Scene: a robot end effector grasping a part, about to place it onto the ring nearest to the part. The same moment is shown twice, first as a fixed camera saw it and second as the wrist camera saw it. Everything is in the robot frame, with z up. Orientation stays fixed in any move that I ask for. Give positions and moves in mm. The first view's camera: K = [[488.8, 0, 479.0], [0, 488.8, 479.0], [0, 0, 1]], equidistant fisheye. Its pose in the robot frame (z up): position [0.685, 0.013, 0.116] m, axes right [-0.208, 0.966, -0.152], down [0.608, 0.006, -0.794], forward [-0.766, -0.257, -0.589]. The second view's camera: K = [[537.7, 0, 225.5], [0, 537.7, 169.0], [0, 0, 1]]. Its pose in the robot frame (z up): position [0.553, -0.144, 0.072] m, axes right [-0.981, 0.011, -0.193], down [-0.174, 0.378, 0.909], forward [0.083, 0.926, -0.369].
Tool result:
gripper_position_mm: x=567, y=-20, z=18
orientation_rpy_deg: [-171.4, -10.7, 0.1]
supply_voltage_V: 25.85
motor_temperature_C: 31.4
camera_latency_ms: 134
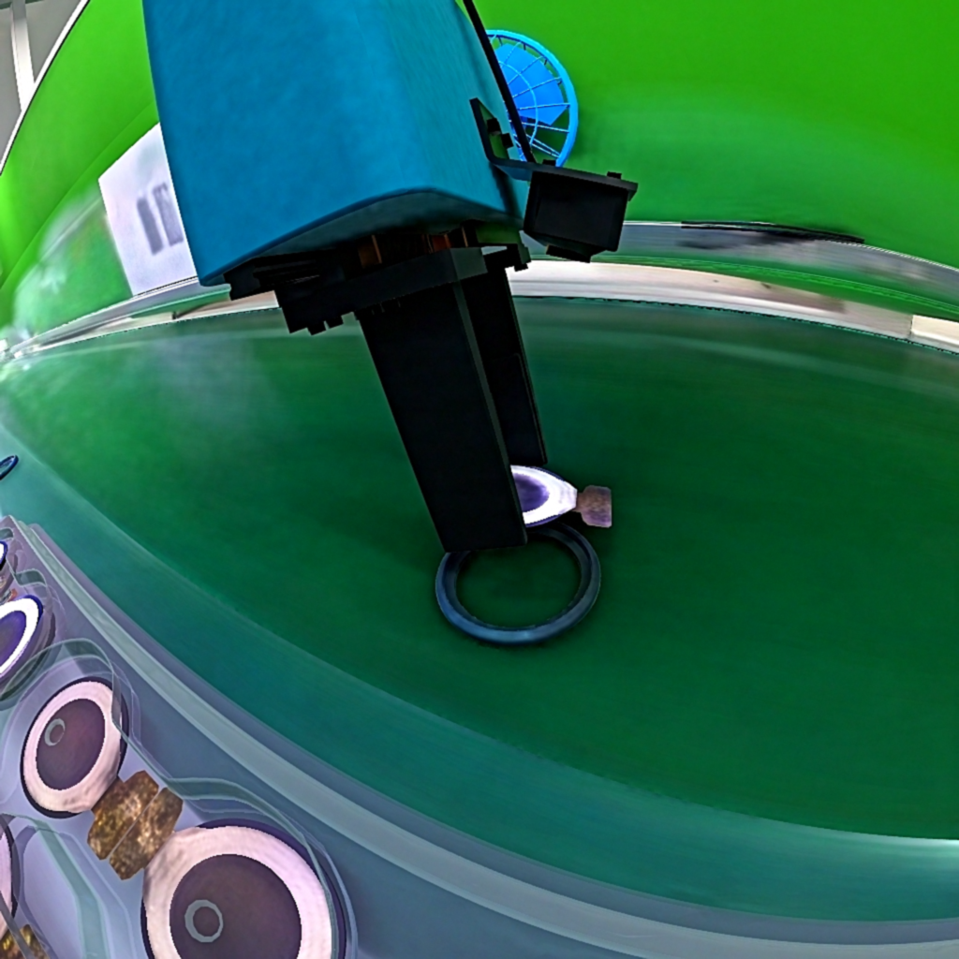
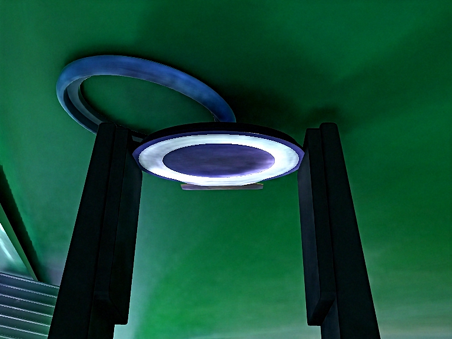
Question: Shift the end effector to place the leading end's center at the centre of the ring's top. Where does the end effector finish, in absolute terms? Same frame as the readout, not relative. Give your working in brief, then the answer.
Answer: Now at x=567, y=-20, z=18
Move by x=22, y=0, z=-7
x: 567 + 22 = 589
y: -20 + 0 = -20
z: 18 - 7 = 11
Final answer: x=589, y=-20, z=11
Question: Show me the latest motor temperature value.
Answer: 31.4 C
